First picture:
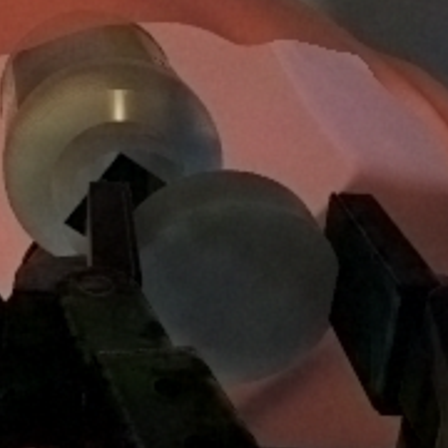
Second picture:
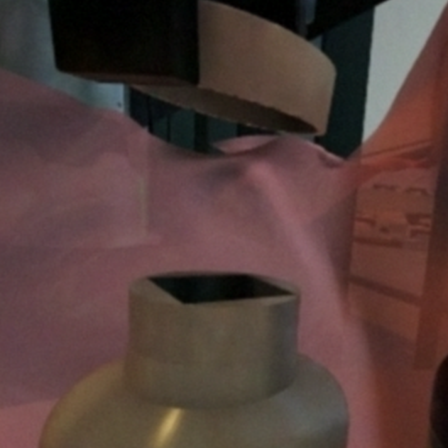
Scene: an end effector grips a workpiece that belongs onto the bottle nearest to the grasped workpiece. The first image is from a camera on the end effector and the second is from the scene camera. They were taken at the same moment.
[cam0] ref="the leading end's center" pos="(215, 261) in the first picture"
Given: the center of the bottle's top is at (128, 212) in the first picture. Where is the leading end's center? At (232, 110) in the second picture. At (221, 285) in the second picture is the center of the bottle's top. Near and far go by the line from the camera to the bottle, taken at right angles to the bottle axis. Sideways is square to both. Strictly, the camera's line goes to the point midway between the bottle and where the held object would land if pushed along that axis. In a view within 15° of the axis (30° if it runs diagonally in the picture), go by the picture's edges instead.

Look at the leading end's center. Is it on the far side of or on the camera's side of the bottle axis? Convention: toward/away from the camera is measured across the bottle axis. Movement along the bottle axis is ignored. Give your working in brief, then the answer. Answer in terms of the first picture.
The first picture: leading end at (215, 261), bottle at (128, 212)
The second picture: leading end at (232, 110), bottle at (221, 285)
Let g be the gap along the axis, d the offset away from the first picture's camera, and s the offset to the right in the first picture
s ≈ 12.2 mm
In the first picture it looks 14.0 mm out along the axis: 0.44 g + 0.89 d - 0.06 s = 14.0
In the second picture it looks 36.2 mm out along the axis: 0.98 g - 0.02 d + 0.22 s = 36.2
Solving: g = 34.2 mm, d = -0.4 mm
=> camera's side
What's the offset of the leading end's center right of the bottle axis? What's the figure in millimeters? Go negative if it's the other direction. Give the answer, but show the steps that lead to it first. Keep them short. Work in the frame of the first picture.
Leading end at (215, 261), bottle at (128, 212)
Gap along the axis ≈ 34.4 mm
Pushed straight on, it lands at (178, 189)
Its miss has a component of 54.8 px right
Scale that way ≈ 4.49 px/mm
Offset = 54.8 / 4.49 = 12.2 mm
=> 12.2
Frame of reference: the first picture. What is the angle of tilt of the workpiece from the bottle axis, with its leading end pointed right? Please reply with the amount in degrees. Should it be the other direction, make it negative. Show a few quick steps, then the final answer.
Leading end at (215, 261)
10 mm back along its center line: (227, 293)
If it were straight, that would be at (229, 288)
The difference has a component of 3.5 px left
At about 5.72 px/mm, that's 3.5 / 5.72 = 0.6 mm
Its back end leans asin(0.6 / 10) = 3° that way, so its leading end points right
=> 3
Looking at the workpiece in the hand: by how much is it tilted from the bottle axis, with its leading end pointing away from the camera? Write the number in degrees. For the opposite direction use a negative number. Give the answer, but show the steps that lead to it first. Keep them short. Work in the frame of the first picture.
Leading end at (215, 261)
10 mm back along its center line: (227, 293)
If it were straight, that would be at (229, 288)
The difference has a component of 4.1 px away from the camera
At about 4.89 px/mm, that's 4.1 / 4.89 = 0.8 mm
Its back end leans asin(0.8 / 10) = 5° that way, so its leading end points towards the camera
=> -5
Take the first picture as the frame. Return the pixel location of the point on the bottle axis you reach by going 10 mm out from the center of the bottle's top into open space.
(135, 232)
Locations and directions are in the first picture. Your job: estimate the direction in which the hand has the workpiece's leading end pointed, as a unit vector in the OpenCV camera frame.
[0.00, -0.43, 0.90]
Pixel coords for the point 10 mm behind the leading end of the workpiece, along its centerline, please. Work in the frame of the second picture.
(239, 58)
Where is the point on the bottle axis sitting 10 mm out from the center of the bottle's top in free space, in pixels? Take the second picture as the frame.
(223, 233)
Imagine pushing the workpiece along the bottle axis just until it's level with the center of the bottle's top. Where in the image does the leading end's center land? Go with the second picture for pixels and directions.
(224, 273)
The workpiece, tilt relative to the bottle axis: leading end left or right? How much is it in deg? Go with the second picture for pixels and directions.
left, 4°
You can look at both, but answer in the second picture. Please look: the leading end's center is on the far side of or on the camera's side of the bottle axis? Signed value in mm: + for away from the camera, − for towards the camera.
12.2
